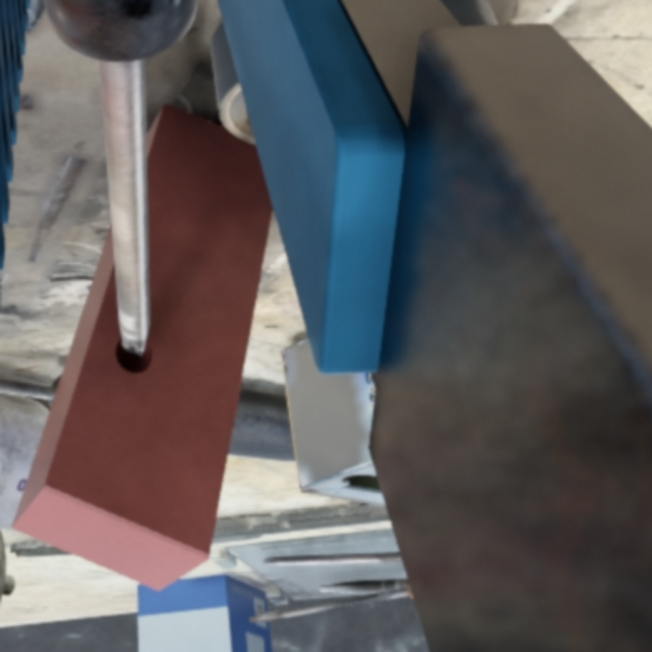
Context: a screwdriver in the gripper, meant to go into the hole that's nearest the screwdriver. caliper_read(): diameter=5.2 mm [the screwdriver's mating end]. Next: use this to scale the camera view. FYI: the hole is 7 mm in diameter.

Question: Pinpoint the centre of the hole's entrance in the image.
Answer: [134, 353]
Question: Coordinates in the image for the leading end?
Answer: [136, 350]
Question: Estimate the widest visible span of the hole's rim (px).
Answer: 41 px
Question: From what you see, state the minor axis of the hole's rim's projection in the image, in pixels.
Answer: 36 px
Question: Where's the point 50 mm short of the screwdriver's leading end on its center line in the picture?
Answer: [130, 222]
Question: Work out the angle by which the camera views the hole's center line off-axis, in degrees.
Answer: 25 degrees
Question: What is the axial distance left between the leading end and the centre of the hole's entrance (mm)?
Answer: 2.3 mm
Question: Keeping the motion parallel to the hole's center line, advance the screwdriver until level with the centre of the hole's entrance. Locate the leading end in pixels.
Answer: [132, 354]
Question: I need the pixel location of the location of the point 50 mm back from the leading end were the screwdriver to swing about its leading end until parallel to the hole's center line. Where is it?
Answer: [231, 225]
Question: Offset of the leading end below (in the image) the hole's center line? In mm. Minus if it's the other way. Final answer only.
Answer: 0.3
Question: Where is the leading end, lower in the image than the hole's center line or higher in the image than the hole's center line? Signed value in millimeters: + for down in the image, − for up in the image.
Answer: 0.3
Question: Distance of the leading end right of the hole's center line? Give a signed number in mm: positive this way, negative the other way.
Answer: -0.3
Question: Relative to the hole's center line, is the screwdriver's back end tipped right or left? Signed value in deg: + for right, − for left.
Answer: -17
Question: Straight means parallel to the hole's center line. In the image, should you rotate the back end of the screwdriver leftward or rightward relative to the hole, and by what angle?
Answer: Rightward, 17°
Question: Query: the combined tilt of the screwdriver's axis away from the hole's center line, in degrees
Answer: 17 degrees
